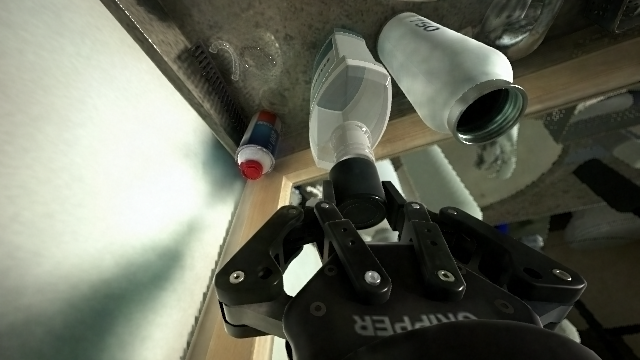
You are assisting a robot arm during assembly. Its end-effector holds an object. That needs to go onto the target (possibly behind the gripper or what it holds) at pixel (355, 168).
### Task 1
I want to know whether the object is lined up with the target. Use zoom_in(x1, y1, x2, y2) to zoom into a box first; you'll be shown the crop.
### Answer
zoom_in(300, 130, 420, 250)
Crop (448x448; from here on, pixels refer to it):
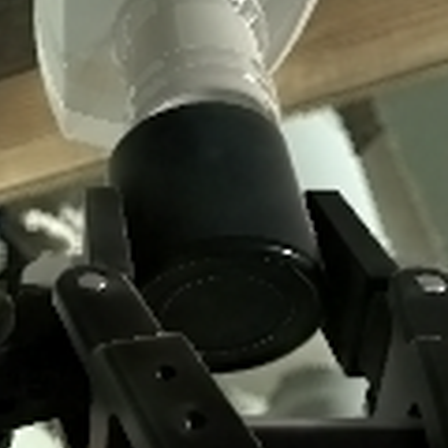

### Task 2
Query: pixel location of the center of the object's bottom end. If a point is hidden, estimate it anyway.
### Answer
(197, 172)

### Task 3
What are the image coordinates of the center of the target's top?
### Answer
(205, 144)

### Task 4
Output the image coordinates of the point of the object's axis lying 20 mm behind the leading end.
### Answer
(208, 237)

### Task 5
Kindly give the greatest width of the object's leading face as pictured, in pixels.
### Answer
185

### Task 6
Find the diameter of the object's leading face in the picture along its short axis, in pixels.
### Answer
131

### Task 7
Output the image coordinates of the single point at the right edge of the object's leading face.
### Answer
(289, 155)

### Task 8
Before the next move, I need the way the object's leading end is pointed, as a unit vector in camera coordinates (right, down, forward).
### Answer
[-0.01, -0.69, 0.72]

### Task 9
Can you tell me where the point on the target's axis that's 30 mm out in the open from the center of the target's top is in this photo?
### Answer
(223, 242)

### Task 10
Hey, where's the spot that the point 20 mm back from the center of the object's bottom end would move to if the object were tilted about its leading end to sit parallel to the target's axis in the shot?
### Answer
(208, 237)

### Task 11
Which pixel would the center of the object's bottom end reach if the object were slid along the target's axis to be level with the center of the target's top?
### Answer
(193, 153)

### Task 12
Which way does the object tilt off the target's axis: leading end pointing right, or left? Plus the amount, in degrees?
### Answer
0 degrees

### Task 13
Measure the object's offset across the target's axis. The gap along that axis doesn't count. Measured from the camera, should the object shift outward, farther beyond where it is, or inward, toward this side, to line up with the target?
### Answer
Inward

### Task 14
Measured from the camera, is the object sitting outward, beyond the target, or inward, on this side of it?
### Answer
Outward

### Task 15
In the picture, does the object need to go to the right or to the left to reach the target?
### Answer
It needs to go to the right.

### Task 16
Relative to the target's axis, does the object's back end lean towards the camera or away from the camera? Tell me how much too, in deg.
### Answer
0 degrees

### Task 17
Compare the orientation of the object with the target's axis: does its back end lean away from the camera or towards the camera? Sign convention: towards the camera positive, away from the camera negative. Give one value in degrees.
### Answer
0
